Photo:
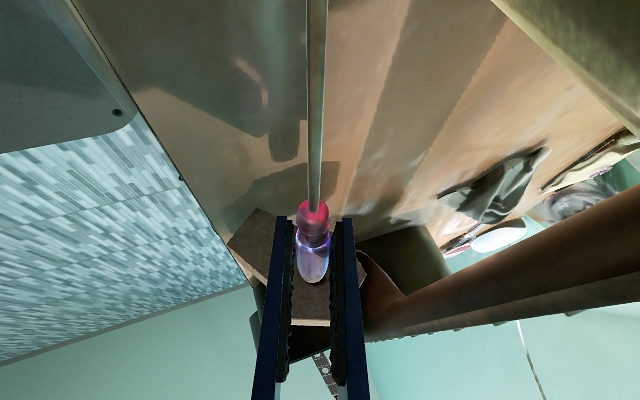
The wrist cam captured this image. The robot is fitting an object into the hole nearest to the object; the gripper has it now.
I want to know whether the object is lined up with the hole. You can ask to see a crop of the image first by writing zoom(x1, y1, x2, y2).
zoom(240, 200, 380, 340)
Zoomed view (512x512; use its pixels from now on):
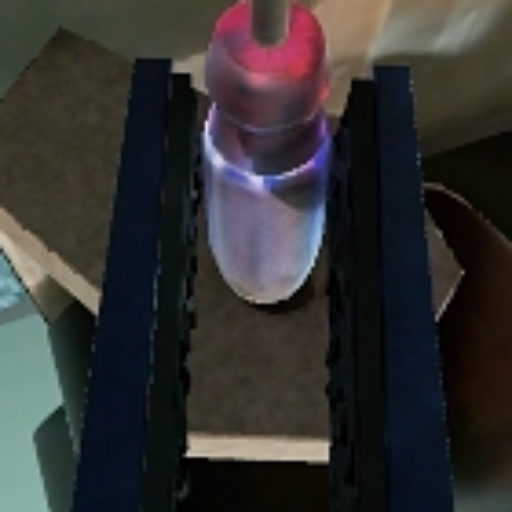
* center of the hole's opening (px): (277, 263)
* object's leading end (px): (265, 262)
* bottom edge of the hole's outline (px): (277, 314)
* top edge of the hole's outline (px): (277, 214)
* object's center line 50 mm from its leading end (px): (268, 72)
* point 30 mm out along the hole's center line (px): (285, 208)
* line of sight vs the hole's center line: 14 degrees
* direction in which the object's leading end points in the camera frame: [-0.03, 0.58, 0.81]
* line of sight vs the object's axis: 22 degrees
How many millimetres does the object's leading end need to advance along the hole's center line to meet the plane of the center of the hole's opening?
Unclear from nearly end-on: probably 15 to 33 mm. A side view would settle it.
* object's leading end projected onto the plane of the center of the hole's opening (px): (261, 291)
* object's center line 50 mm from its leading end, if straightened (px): (278, 136)
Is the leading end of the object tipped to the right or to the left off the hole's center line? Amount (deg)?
right, 1 degree
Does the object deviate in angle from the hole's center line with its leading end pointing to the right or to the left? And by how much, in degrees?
right, 1 degree
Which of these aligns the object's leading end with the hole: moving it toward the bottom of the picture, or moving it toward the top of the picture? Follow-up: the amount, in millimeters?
up, 4.4 mm
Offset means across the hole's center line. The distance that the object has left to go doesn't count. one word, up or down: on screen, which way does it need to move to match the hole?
up
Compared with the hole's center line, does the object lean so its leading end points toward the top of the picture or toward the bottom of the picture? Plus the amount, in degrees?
down, 8 degrees
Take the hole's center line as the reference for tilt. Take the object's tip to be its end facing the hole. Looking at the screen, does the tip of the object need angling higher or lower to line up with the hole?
Higher
